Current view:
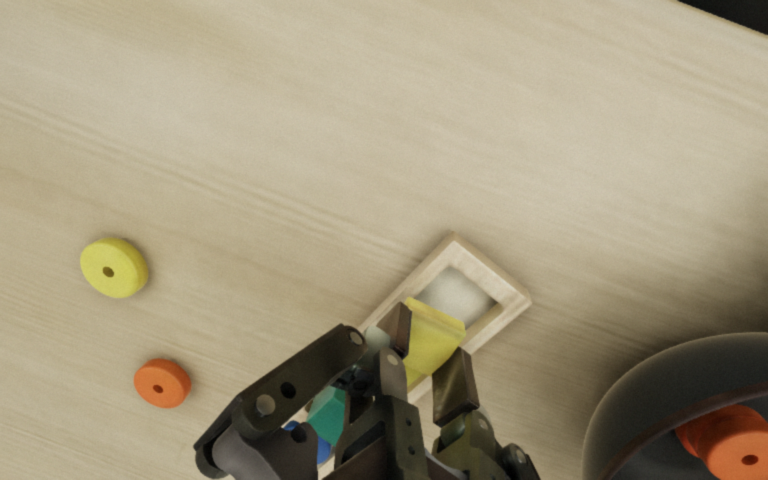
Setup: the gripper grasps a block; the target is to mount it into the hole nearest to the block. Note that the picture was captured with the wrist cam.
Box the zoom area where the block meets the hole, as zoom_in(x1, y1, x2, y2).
zoom_in(300, 190, 530, 420)
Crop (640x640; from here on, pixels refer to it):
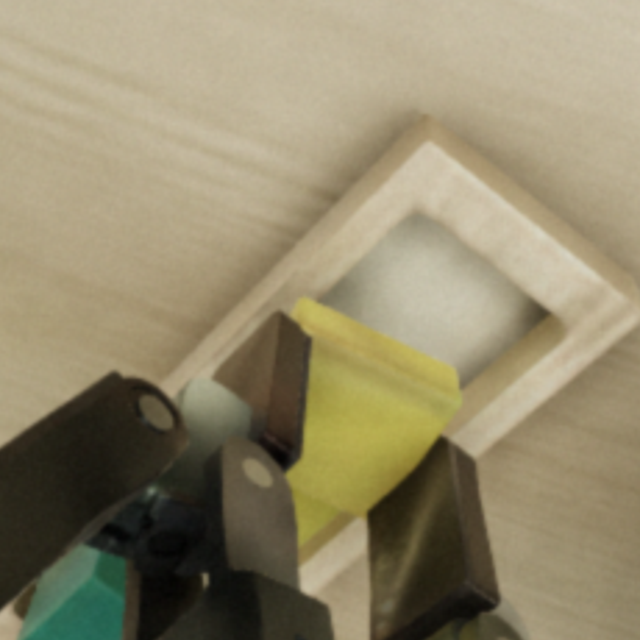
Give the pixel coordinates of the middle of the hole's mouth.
(423, 335)
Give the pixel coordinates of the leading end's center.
(338, 393)
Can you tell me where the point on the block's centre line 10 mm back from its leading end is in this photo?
(338, 427)
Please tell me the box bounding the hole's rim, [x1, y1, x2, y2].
[279, 205, 575, 453]
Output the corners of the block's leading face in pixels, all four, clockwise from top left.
(301, 292), (458, 367), (372, 487), (223, 419)
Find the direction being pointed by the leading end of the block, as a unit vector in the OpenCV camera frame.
[0.08, -0.38, 0.92]
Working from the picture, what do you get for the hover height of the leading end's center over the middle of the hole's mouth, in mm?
10 mm
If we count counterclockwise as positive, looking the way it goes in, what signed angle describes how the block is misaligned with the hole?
11.6°
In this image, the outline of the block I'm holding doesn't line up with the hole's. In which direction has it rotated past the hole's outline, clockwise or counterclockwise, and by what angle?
Counterclockwise, 11.6°.
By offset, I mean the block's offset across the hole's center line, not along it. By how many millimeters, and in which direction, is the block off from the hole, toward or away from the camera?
7 mm away from the camera
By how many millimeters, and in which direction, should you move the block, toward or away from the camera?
7 mm toward the camera
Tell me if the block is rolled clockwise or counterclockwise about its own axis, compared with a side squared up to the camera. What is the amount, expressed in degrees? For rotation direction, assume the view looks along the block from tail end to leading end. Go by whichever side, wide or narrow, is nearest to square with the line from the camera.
clockwise, 29.2°
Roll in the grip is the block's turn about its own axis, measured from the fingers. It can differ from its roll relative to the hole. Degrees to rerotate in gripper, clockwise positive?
+12.8°
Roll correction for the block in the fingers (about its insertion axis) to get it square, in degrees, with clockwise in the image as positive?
12.8°
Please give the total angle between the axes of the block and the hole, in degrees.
3.2°
